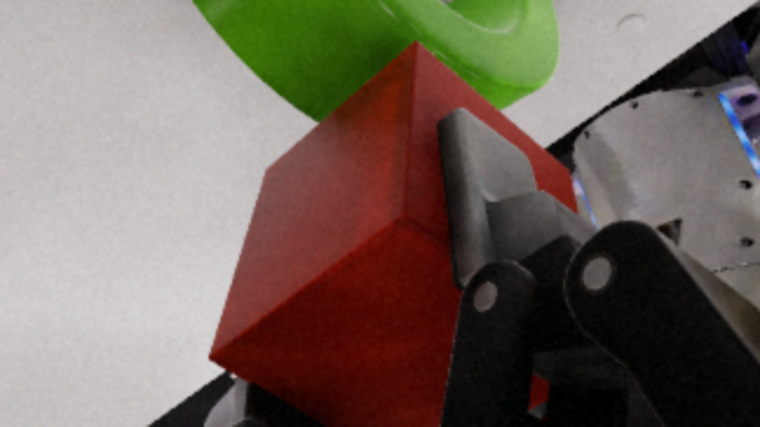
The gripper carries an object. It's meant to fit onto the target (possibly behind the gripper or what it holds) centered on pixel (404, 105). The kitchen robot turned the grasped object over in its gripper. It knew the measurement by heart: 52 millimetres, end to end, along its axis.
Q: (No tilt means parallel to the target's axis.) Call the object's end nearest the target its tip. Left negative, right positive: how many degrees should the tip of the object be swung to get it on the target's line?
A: -8°
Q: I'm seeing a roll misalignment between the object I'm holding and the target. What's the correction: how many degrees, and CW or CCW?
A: 4° CW
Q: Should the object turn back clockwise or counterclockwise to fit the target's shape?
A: clockwise
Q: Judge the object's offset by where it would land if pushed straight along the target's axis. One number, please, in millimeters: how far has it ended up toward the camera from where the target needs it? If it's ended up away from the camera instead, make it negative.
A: +2.1 mm
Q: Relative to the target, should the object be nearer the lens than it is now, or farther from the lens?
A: Farther
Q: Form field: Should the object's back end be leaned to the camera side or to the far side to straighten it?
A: The back end should be leaned 21° to the far side.
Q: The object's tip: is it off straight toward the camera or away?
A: Away, by 21°.
